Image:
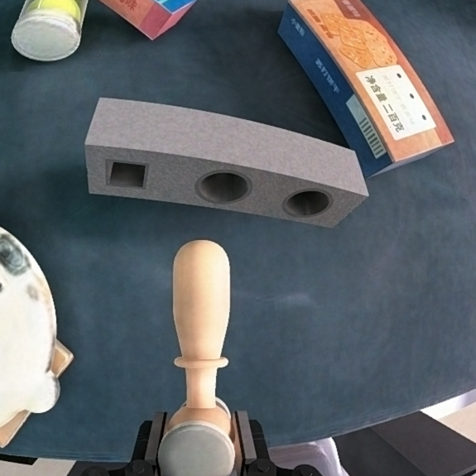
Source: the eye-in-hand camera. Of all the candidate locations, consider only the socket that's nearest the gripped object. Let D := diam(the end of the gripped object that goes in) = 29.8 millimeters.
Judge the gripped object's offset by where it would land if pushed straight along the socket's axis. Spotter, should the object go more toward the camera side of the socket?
No

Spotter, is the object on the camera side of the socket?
Yes

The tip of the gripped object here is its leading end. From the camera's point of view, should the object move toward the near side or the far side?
Toward the far side.

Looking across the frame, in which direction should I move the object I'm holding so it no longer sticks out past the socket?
To the right.

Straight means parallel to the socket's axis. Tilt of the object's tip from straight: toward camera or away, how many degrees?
Toward, 12°

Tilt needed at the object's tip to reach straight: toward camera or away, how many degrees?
Away, 12°

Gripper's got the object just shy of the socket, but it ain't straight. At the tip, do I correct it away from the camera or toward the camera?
Away
